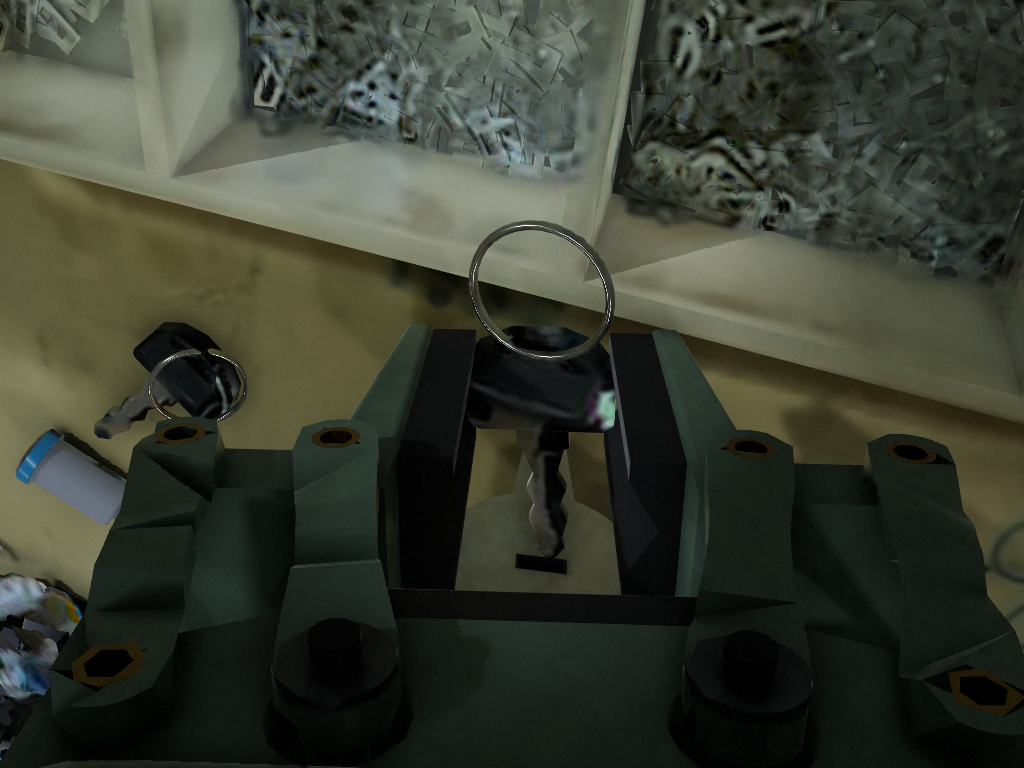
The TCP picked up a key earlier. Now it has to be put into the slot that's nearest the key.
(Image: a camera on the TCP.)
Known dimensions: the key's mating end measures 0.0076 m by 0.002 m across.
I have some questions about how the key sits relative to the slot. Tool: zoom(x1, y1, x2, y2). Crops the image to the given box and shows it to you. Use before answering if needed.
zoom(480, 440, 640, 600)
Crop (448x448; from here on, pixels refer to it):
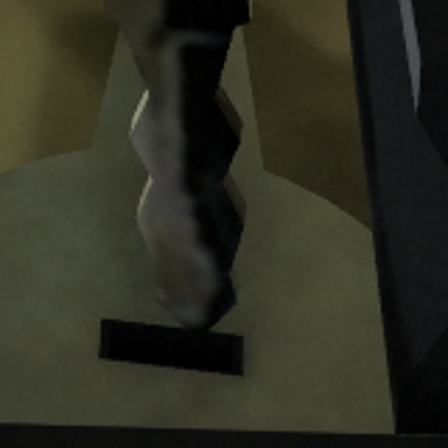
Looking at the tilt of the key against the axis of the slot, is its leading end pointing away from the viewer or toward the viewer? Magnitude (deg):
Away, 3 degrees
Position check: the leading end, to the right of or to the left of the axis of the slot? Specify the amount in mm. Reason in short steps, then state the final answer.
Leading end at [198, 319], slot at [171, 347]
Gap along the axis ≈ 3.1 mm
Pushed straight in, it lands at [192, 348]
Its miss has a component of 20.9 px to the right
Scale that way ≈ 13.75 px/mm
Offset = 20.9 / 13.75 = 1.5 mm
Final answer: Right, 1.5 mm
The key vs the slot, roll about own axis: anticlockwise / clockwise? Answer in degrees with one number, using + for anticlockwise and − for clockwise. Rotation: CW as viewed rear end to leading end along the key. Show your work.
Across its leading end, its midline runs from [172, 317] to [224, 320]
Matched to the slot, that would run from [172, 319] to [224, 319]
So it's rolled about 5° clockwise
Final answer: -5
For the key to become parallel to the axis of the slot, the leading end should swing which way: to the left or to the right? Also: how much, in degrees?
Left, 11 degrees
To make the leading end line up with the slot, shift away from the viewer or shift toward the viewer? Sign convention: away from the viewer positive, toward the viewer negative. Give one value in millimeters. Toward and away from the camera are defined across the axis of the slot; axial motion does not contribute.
-0.3
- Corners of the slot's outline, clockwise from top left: [110, 321], [233, 337], [233, 372], [108, 357]
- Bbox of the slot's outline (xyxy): [108, 321, 233, 372]
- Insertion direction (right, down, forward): [-0.12, 0.79, 0.60]
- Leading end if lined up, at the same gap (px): [177, 317]
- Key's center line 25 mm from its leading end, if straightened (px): [252, 60]
